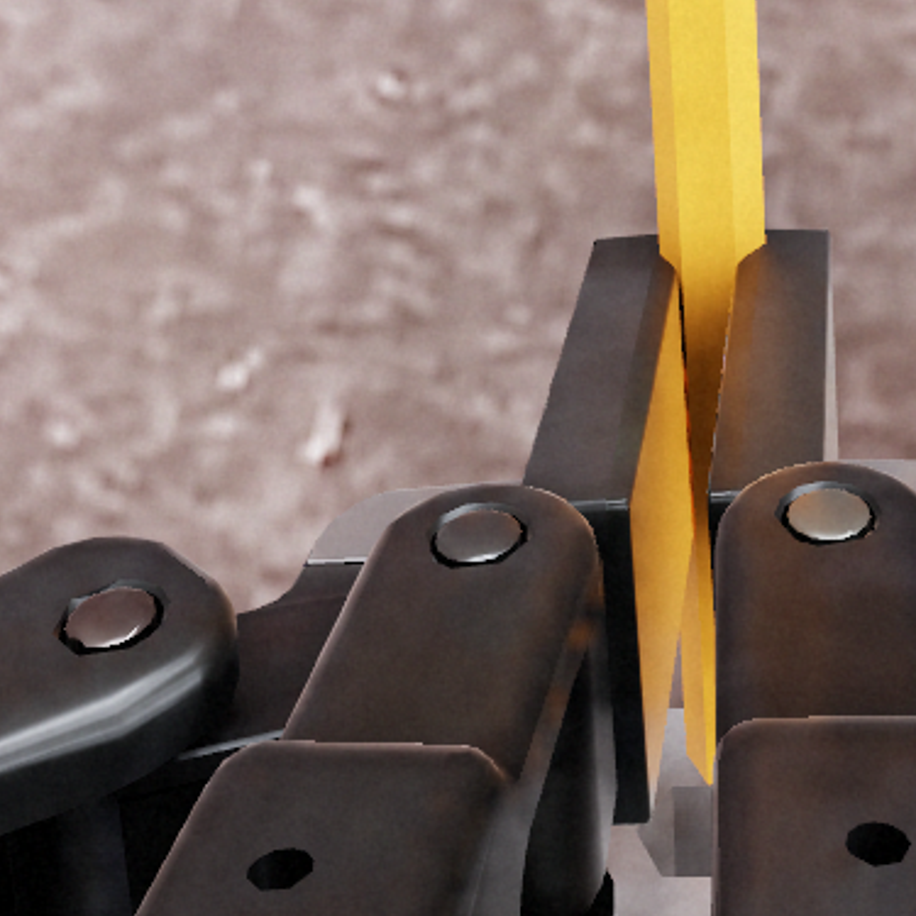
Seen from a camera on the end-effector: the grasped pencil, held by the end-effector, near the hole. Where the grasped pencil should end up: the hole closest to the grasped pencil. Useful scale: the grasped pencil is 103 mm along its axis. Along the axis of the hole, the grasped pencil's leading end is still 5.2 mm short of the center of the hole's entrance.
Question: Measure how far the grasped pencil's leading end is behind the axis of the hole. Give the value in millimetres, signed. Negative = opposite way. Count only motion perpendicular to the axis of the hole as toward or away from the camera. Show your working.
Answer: Leading end at (736,752), hole at (699,830)
Gap along the axis ≈ 5.2 mm
Pushed straight in, it lands at (737,808)
Its miss has a component of 19.2 px away from the viewer
Scale that way ≈ 9.91 px/mm
Offset = 19.2 / 9.91 = 1.9 mm
Final answer: 1.9
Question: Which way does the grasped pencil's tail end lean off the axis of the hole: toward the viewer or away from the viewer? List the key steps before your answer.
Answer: If it were straight, the grasped pencil would be seen about 49° from end-on
It's seen about 50° from end-on
Its tail end leans 50 - 49 = 1° away from the viewer, so its leading end points toward the viewer
Final answer: away
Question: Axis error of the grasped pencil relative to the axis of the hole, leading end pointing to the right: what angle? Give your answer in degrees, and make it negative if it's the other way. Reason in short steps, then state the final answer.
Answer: Leading end at (736,752)
50 mm back along its center line: (708,157)
If it were straight, that would be at (722,165)
The difference has a component of 14.0 px to the left
At about 13.85 px/mm, that's 14.0 / 13.85 = 1.0 mm
Its tail end leans asin(1.0 / 50) = 1° that way, so its leading end points to the right
Final answer: 1
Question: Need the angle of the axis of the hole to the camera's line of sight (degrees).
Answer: 47
